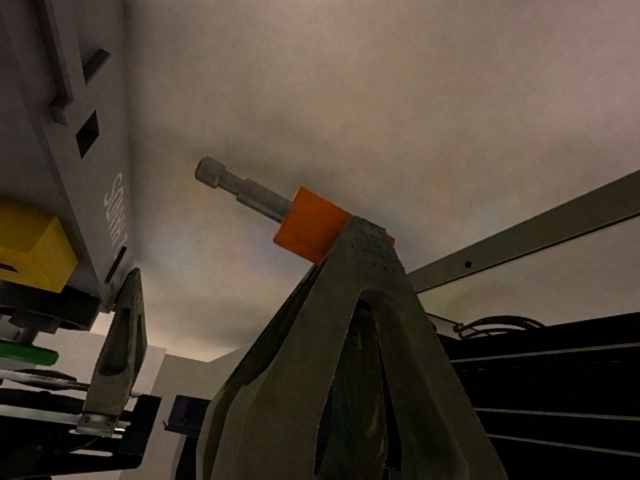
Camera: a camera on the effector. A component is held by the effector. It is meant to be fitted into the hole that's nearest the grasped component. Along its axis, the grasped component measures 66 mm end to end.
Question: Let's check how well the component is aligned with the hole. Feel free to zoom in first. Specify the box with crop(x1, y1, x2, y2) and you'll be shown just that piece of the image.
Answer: crop(20, 0, 300, 280)
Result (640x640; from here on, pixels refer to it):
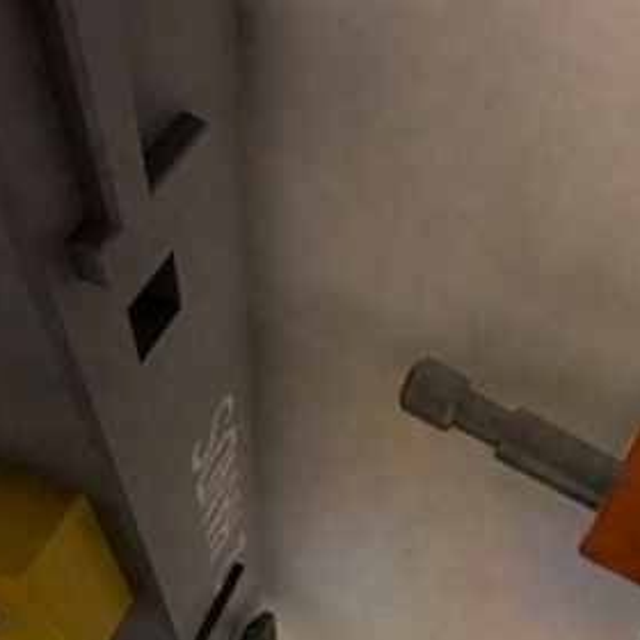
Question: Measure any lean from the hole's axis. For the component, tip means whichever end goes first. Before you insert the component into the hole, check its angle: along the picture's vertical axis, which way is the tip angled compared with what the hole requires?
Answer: Up
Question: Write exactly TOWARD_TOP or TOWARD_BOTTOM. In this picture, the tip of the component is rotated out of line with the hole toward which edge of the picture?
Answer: TOWARD_TOP
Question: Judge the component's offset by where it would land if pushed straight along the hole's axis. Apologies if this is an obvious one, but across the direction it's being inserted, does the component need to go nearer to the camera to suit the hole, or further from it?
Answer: nearer
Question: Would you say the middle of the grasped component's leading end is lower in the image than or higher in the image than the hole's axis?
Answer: Higher
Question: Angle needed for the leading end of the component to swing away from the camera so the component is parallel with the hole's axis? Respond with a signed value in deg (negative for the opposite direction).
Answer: -10
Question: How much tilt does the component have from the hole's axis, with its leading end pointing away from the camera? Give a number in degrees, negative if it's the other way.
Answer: 10
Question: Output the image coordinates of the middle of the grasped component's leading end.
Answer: (412, 380)
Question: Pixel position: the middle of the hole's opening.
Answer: (156, 308)
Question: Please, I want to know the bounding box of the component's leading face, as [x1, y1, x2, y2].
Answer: [396, 352, 428, 408]
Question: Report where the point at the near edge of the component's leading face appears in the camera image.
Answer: (405, 376)
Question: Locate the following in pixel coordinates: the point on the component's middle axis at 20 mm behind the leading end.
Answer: (552, 456)
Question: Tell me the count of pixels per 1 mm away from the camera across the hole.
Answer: 3.8
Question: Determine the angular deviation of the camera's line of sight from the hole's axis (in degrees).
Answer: 71
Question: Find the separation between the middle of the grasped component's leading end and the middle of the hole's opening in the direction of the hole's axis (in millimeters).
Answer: 26.4
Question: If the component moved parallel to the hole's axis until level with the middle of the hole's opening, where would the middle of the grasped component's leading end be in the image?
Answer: (181, 285)
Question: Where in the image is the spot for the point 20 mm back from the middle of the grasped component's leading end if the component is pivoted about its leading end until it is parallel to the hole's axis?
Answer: (558, 441)
